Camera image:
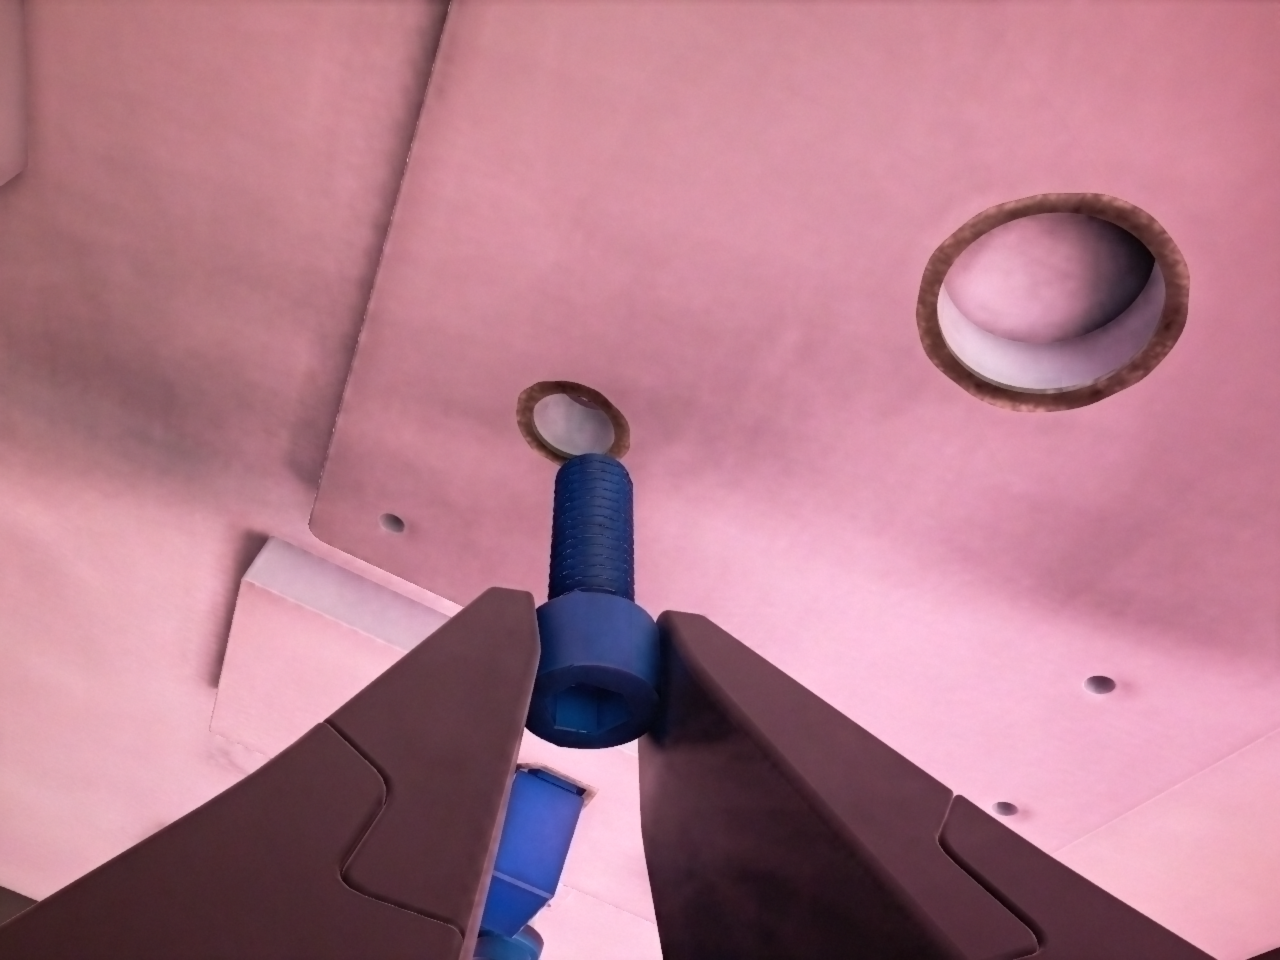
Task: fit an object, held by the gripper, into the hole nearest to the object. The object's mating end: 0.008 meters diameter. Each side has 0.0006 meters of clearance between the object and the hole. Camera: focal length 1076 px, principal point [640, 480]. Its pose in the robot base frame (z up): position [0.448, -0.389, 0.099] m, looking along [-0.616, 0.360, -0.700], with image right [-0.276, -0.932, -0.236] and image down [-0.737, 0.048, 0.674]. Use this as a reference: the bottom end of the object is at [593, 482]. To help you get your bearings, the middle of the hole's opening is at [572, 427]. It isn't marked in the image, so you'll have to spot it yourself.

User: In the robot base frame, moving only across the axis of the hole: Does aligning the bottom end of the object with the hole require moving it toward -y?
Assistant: No

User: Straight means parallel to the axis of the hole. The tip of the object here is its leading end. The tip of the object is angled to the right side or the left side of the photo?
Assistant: It is angled to the left side.

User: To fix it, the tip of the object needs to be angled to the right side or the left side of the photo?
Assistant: It needs to be angled to the right side.

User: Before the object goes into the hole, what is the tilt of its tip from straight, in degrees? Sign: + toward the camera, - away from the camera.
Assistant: -5.3°

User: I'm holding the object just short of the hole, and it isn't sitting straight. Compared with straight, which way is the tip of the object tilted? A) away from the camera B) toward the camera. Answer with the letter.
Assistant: A

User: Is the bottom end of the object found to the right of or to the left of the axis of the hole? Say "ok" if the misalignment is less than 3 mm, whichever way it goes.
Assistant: Right

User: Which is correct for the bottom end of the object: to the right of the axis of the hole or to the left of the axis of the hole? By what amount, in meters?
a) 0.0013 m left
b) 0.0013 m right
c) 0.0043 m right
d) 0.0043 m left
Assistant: c

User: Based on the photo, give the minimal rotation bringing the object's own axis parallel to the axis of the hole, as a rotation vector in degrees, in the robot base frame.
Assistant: [-14, 4, 0]

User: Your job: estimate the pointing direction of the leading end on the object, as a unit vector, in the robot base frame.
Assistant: [0.06, 0.24, -0.97]

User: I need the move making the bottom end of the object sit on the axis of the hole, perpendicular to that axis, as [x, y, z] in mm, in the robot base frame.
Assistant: [1.5, 4.2, 0.0]
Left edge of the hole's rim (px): [532, 410]
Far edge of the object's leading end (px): [583, 509]
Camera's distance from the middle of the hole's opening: 11.7 cm
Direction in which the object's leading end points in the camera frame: [-0.02, -0.69, 0.73]
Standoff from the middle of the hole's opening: 0.0074 m
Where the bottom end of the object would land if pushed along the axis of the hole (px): [612, 436]
